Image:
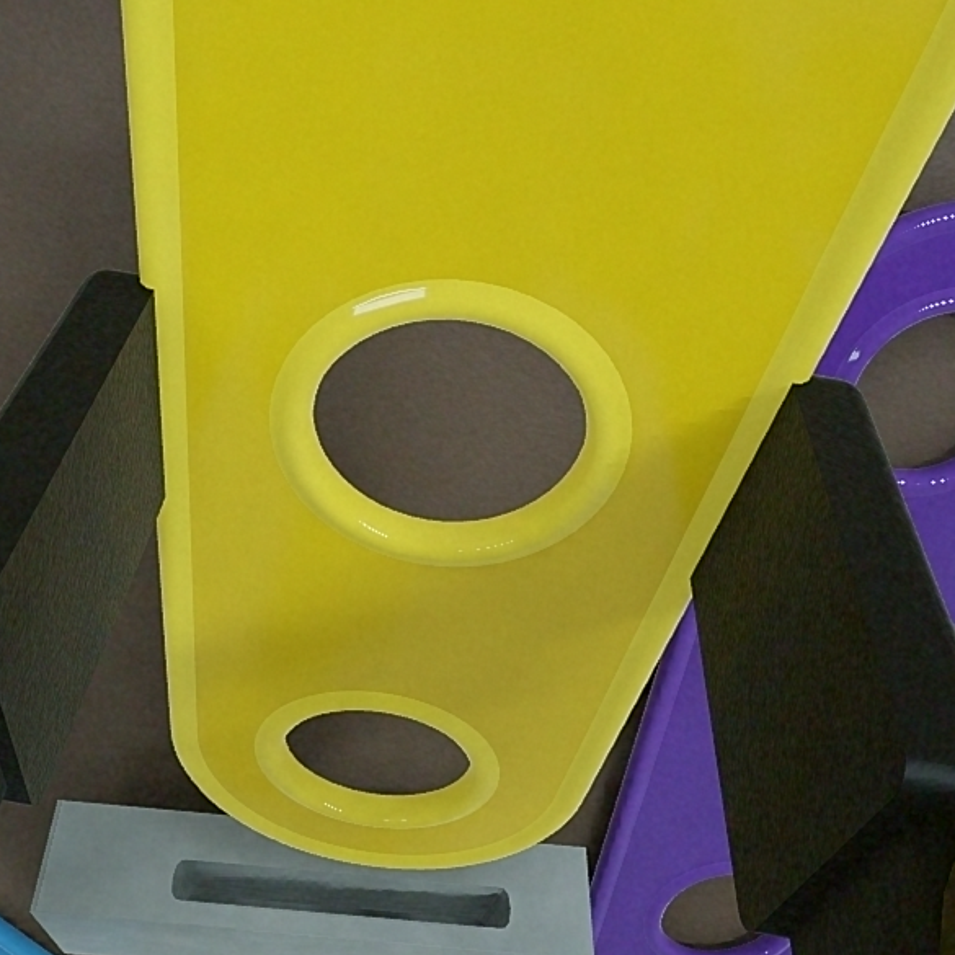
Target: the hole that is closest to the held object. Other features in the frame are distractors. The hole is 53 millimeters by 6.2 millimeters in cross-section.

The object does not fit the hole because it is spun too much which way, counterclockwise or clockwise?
clockwise
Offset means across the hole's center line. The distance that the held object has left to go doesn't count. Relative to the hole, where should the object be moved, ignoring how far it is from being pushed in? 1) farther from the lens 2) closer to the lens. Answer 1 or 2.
2
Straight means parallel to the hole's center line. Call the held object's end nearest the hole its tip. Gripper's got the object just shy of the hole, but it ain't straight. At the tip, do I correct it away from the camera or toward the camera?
Away
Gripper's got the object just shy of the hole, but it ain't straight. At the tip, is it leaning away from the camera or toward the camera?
Toward
